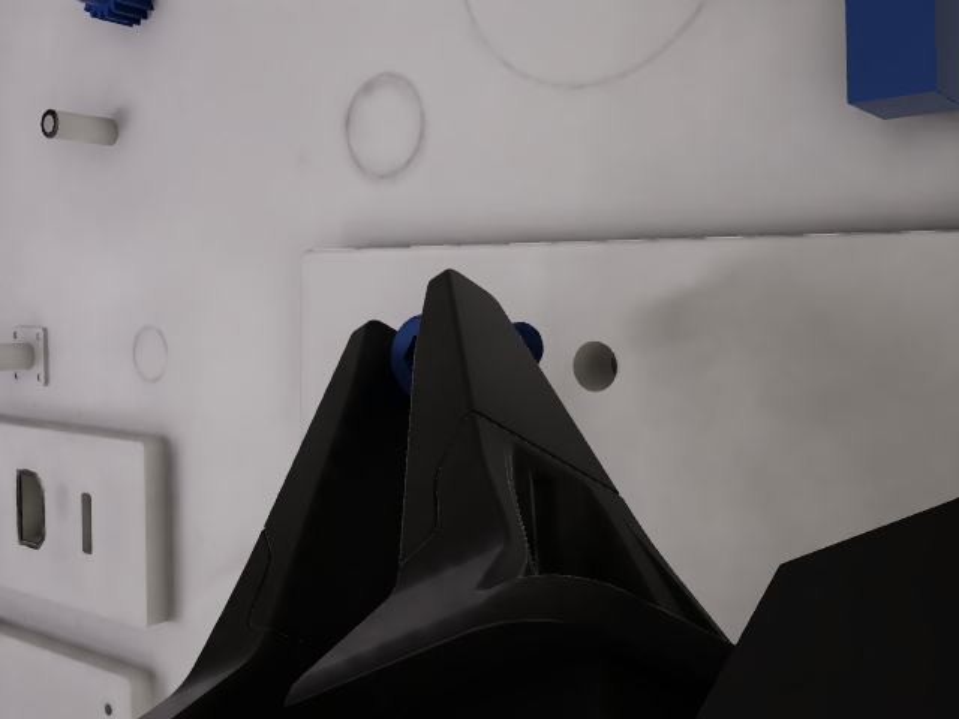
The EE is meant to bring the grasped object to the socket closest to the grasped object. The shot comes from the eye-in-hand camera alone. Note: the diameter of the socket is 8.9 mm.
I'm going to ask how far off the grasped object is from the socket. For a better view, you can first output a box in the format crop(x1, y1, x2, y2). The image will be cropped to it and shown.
crop(460, 230, 670, 440)
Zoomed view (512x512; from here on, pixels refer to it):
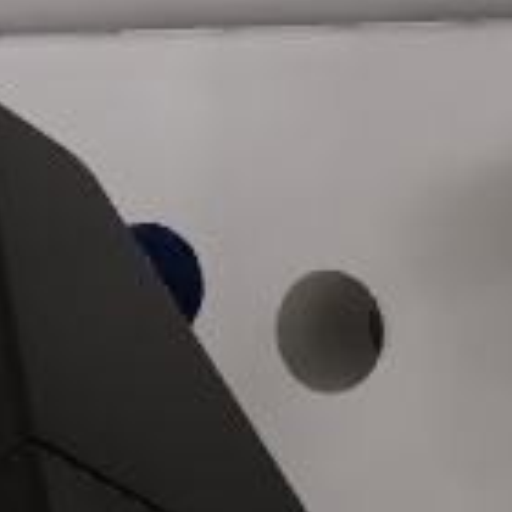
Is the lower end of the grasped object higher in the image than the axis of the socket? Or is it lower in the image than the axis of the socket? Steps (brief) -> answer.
Leading end at (151, 283), socket at (328, 331)
Gap along the axis ≈ 22.1 mm
Pushed straight in, it lands at (319, 271)
Its miss has a component of 60.2 px up in the image
Scale that way ≈ 13.49 px/mm
Offset = 60.2 / 13.49 = 4.5 mm
Answer: Higher
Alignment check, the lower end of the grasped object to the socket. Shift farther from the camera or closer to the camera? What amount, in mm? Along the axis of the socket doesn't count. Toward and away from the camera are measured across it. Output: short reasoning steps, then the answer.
Leading end at (151, 283), socket at (328, 331)
Gap along the axis ≈ 22.1 mm
Pushed straight in, it lands at (319, 271)
Its miss has a component of 3.4 px farther from the camera
Scale that way ≈ 11.68 px/mm
Offset = 3.4 / 11.68 = 0.3 mm
Answer: Closer, 0.3 mm
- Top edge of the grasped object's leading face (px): (145, 222)
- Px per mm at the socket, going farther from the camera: 11.7
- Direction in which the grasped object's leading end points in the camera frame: [0.53, -0.07, 0.84]
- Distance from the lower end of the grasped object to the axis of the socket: 4.5 mm
